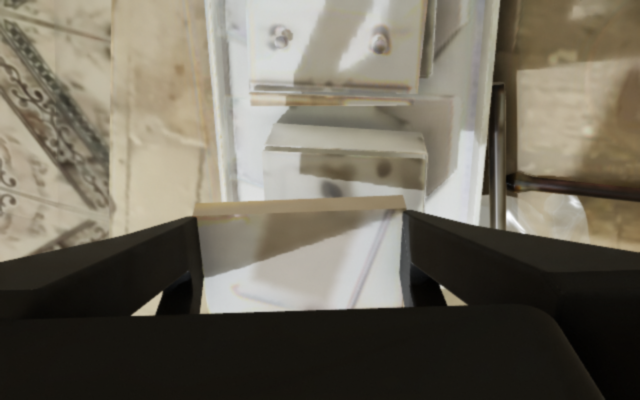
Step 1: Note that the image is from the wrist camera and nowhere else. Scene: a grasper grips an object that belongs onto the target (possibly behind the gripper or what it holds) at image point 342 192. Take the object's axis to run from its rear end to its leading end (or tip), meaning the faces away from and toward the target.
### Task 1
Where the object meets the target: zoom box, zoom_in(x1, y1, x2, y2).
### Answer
zoom_in(140, 60, 480, 400)
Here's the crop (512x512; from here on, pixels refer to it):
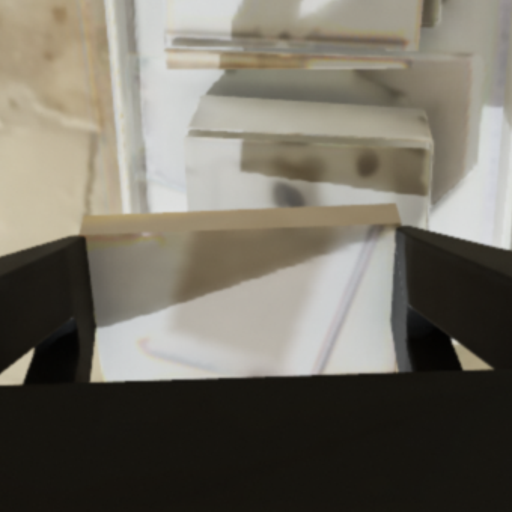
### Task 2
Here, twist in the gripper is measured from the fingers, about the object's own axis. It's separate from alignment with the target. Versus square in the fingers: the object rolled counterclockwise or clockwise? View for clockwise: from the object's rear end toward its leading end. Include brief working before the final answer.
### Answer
Across its leading end, its midline runs from (97, 291) to (394, 274)
Square in the fingers, that would run from (97, 286) to (393, 278)
So it's rolled about 2° counterclockwise
Final answer: counterclockwise
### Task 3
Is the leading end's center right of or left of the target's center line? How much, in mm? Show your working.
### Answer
Leading end at (245, 282), target at (305, 200)
Gap along the axis ≈ 32.3 mm
Pushed straight on, it lands at (281, 200)
Its miss has a component of 22.0 px left
Scale that way ≈ 5.36 px/mm
Offset = 22.0 / 5.36 = 4.1 mm
Final answer: left, 4.1 mm
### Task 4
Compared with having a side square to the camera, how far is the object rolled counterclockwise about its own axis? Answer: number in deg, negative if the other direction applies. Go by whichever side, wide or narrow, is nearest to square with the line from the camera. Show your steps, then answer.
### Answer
Across its leading end, its midline runs from (97, 291) to (394, 274)
Square to the camera, that would run from (96, 284) to (393, 280)
So it's rolled about 3° counterclockwise
Final answer: 3
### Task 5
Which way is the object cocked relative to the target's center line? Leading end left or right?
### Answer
left
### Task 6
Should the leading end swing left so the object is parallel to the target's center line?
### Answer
no
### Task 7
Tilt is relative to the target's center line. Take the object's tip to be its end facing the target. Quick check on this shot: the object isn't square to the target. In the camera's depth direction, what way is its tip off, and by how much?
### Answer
Toward the camera, 3°
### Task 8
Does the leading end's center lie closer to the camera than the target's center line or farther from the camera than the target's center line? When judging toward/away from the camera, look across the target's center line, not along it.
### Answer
farther
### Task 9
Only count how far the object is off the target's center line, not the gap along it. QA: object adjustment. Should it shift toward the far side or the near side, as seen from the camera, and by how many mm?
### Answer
Near side, 1.8 mm
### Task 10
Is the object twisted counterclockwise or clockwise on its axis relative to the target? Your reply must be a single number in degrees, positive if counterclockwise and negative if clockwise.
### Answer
1
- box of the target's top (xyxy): [181, 135, 434, 263]
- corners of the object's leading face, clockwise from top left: (83, 216), (396, 198), (392, 342), (110, 358)
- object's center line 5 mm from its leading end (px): (246, 302)
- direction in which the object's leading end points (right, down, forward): [-0.03, -0.53, 0.85]
